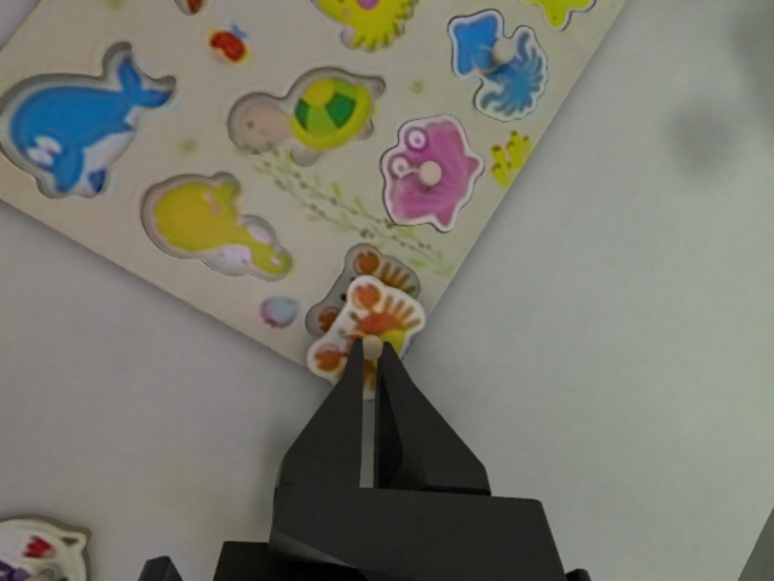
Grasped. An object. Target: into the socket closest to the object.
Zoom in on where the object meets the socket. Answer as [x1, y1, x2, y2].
[230, 190, 560, 520]
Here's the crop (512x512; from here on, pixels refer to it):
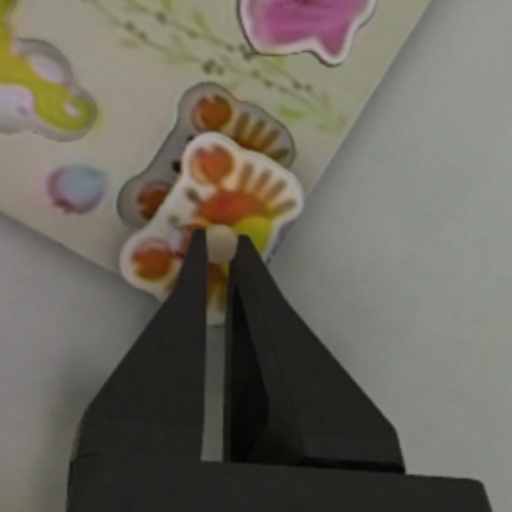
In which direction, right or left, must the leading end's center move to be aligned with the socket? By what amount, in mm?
0 mm
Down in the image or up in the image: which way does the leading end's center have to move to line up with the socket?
up
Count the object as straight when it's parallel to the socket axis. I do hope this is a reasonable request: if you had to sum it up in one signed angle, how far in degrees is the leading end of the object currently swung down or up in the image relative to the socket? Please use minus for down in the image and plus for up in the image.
+5°
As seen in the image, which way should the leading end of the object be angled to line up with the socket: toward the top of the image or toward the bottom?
bottom
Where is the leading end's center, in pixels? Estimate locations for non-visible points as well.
(211, 227)
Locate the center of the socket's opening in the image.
(207, 177)
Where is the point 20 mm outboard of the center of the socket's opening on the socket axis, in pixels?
(216, 182)
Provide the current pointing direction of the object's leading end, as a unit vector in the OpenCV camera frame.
[-0.16, -0.13, 0.98]
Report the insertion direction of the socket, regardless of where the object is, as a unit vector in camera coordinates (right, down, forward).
[-0.20, -0.04, 0.98]
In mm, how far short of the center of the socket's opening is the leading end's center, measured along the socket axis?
Can't tell exactly when looking along the axis: about 0 to 12 mm. A look from the side would help.
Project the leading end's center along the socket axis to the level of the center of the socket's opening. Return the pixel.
(208, 224)
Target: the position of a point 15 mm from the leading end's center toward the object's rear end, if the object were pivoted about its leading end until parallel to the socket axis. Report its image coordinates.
(219, 236)
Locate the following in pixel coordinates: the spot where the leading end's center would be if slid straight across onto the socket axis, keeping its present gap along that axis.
(210, 178)
